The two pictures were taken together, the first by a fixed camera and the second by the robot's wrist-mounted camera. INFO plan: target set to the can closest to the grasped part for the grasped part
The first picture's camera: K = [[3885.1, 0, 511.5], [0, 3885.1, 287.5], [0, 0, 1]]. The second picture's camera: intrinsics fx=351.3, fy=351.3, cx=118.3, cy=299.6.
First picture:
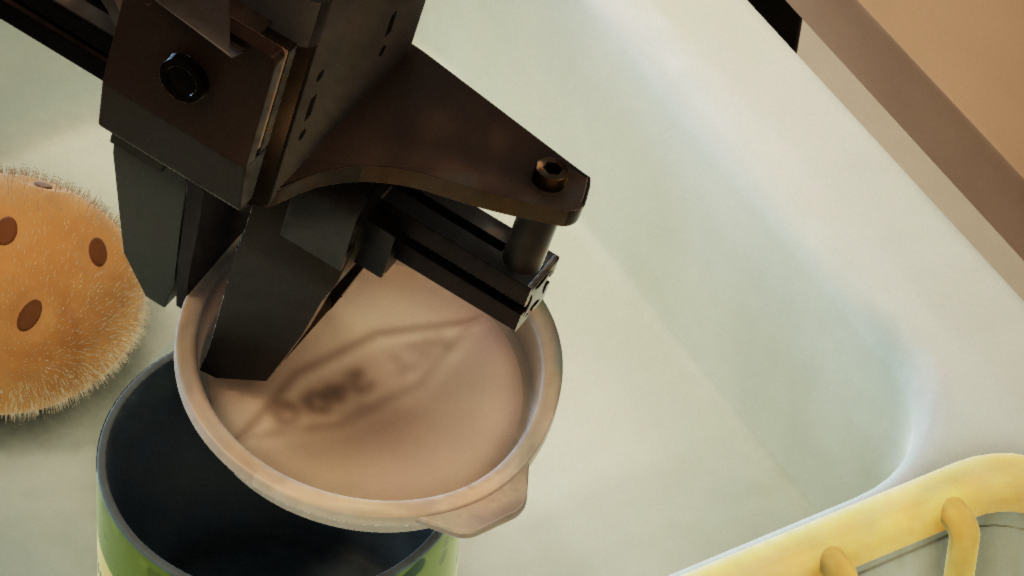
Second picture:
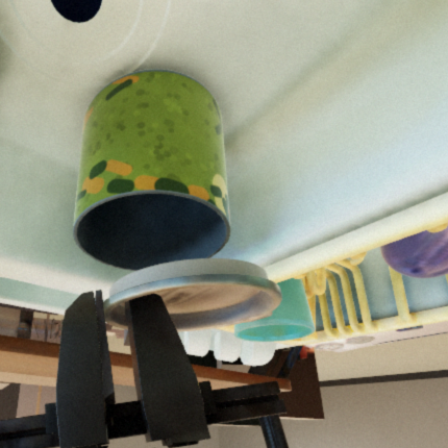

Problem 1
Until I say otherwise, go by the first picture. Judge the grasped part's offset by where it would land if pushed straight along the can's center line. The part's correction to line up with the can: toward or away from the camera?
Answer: Away
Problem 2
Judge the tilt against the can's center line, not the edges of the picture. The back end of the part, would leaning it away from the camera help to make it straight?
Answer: Yes
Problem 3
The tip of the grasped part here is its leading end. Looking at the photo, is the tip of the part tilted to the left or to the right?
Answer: To the left.
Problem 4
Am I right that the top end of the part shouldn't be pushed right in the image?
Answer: Yes
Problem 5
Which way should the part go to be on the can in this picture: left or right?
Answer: left
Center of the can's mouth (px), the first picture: (281, 459)
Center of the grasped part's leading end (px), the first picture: (365, 390)
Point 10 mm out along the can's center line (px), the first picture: (283, 420)
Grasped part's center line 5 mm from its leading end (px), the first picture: (367, 372)
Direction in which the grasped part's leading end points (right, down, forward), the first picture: [-0.12, 0.63, 0.76]
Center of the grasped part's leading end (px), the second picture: (186, 289)
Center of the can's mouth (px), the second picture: (150, 239)
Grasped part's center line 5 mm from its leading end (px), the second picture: (187, 302)
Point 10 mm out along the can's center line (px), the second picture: (150, 261)
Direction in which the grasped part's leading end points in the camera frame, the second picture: [-0.05, -0.95, 0.30]
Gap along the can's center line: 22.7 mm
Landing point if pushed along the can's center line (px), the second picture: (184, 237)
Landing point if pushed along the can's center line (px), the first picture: (359, 480)
